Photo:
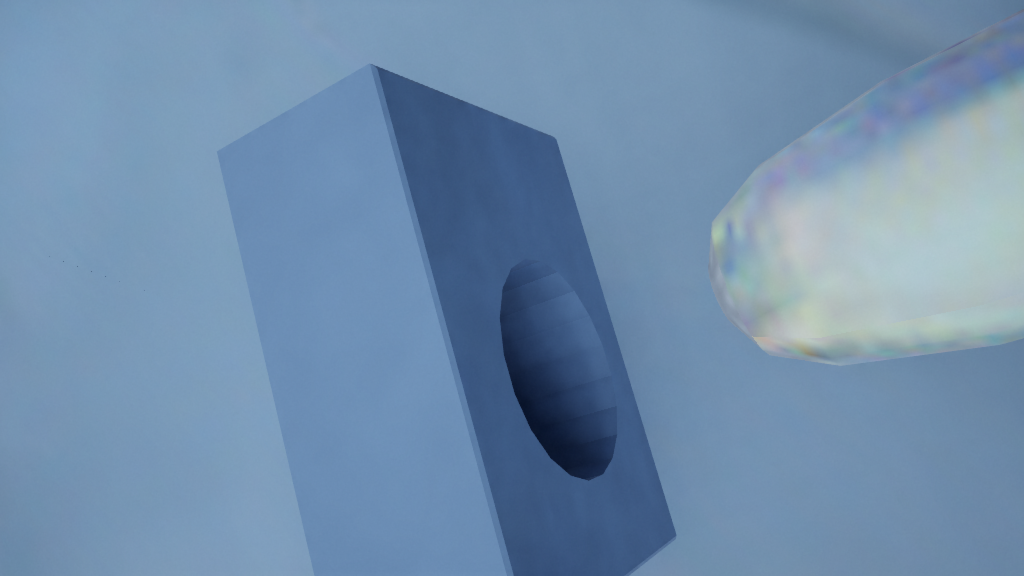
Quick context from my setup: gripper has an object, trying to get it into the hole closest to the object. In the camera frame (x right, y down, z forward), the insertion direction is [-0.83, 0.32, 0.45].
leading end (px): x=723, y=294
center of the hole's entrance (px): x=563, y=366
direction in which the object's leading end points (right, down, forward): [-0.82, 0.37, 0.44]
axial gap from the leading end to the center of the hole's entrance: 27 mm
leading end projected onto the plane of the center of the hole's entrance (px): x=584, y=340

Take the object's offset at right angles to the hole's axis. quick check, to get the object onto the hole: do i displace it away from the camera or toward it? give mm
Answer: toward the camera, 12 mm

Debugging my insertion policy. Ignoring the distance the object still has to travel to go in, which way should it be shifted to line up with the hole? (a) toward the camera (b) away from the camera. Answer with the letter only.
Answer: a

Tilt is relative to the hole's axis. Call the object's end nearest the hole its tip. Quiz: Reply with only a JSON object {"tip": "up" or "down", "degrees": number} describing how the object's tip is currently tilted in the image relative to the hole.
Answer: {"tip": "down", "degrees": 3}

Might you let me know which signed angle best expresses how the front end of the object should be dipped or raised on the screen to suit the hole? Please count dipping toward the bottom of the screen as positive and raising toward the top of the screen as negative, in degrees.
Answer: -3°

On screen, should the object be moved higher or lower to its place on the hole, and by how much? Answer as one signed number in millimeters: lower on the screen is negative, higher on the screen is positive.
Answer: -3 mm

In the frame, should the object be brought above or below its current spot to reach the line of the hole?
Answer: Below
